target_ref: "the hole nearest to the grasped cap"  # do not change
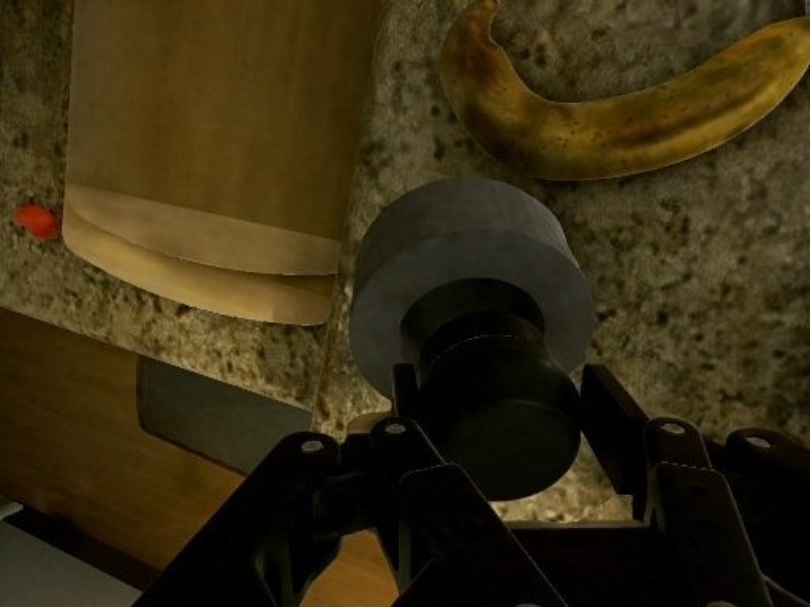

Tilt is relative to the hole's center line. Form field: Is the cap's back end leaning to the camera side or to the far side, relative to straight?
The back end leans 6.4° to the camera side.

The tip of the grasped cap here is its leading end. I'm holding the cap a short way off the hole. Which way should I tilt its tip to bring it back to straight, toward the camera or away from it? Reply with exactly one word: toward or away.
toward

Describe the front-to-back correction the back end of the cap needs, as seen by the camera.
Leaning away from the camera

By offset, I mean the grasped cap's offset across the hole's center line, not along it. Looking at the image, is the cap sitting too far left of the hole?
No

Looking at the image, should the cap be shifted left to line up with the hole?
Yes
